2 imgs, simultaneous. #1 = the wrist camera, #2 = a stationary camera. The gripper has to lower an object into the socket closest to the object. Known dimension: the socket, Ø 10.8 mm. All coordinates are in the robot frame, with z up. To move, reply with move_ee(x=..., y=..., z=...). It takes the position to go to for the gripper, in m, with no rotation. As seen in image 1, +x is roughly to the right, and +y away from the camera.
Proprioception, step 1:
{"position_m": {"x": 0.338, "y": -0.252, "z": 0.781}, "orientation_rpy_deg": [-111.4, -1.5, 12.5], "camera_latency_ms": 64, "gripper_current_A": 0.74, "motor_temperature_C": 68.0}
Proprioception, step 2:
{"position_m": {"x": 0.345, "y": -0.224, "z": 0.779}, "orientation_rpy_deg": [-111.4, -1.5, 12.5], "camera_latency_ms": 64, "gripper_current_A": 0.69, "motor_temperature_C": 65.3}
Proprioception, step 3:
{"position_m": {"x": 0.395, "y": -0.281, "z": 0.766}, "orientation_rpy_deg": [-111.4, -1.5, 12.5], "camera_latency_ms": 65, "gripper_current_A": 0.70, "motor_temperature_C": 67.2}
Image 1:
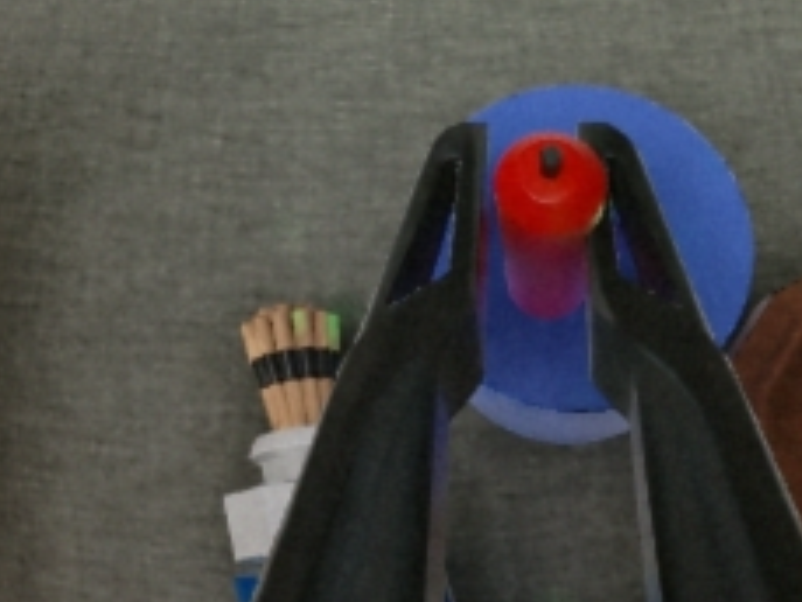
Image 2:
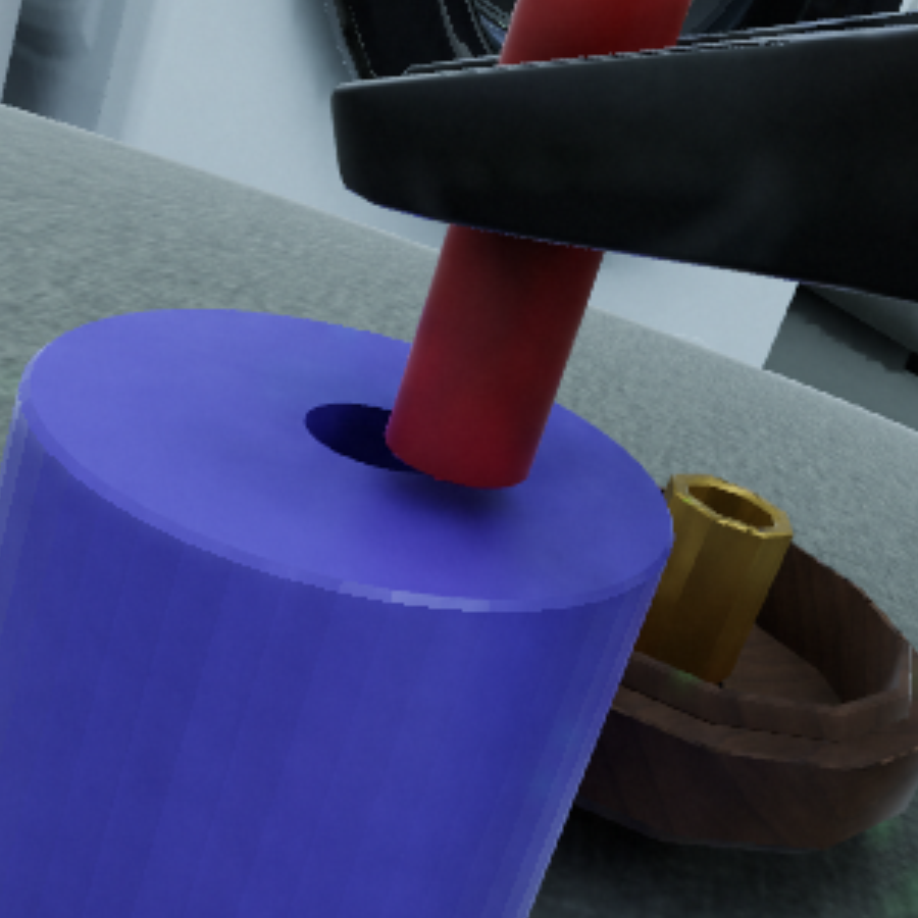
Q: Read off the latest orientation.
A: [-111.4, -1.5, 12.5]

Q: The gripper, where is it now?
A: {"x": 0.395, "y": -0.281, "z": 0.766}

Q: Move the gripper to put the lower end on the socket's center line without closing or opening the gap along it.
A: move_ee(x=0.398, y=-0.274, z=0.766)
